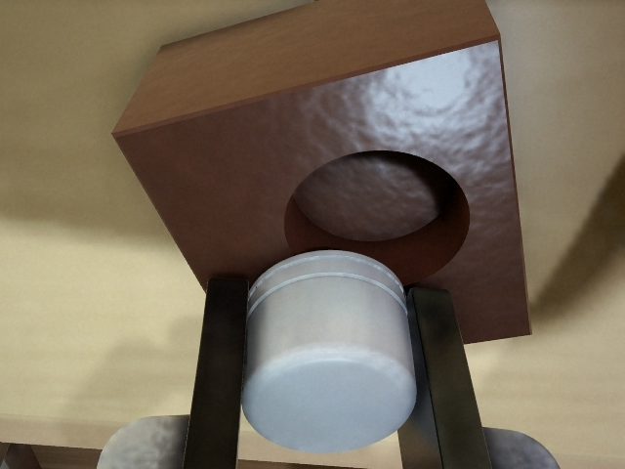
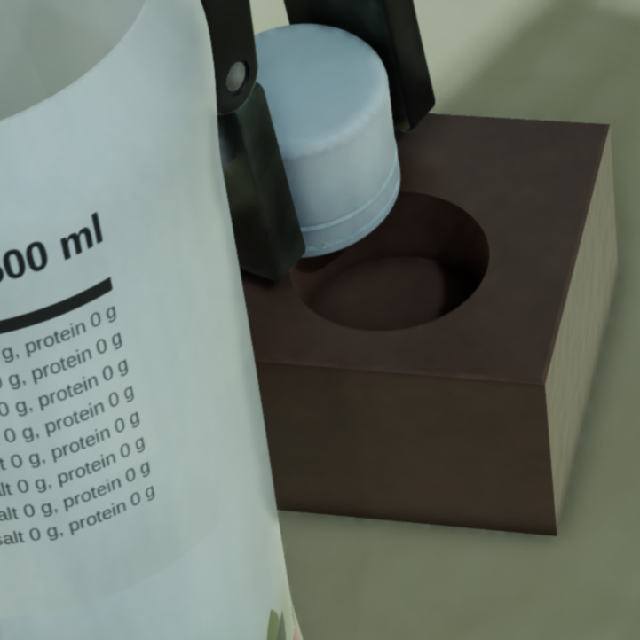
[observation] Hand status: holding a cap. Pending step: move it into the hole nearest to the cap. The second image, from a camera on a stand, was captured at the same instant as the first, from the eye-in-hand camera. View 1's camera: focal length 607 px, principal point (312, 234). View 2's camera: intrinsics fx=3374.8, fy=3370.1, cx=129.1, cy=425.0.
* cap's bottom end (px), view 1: (325, 308)
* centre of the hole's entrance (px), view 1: (375, 227)
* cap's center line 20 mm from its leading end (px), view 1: (331, 393)
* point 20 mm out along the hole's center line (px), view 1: (379, 312)
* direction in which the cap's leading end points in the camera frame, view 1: [-0.03, -0.63, 0.78]
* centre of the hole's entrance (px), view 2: (388, 259)
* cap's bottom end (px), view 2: (305, 188)
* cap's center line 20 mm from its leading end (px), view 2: (290, 101)
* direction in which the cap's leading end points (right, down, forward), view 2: [0.16, 0.64, 0.76]
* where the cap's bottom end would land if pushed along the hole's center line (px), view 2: (306, 195)
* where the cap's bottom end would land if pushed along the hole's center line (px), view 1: (325, 302)
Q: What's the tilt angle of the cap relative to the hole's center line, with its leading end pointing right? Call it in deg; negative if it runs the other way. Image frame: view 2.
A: 1
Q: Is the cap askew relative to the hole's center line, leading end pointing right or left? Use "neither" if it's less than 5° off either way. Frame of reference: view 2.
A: neither
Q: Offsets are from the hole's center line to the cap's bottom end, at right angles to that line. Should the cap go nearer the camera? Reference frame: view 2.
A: Yes
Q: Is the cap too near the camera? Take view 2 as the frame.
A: No
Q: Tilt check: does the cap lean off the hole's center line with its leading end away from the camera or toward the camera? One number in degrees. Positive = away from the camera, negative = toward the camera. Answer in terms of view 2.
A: 5
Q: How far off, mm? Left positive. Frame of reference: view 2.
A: 11.7 mm
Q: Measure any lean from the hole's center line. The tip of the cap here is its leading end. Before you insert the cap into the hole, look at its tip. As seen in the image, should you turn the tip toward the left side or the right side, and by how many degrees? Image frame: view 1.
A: The right side, 5 degrees
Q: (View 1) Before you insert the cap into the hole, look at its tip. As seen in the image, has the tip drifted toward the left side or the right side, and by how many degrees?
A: The left side, 5 degrees
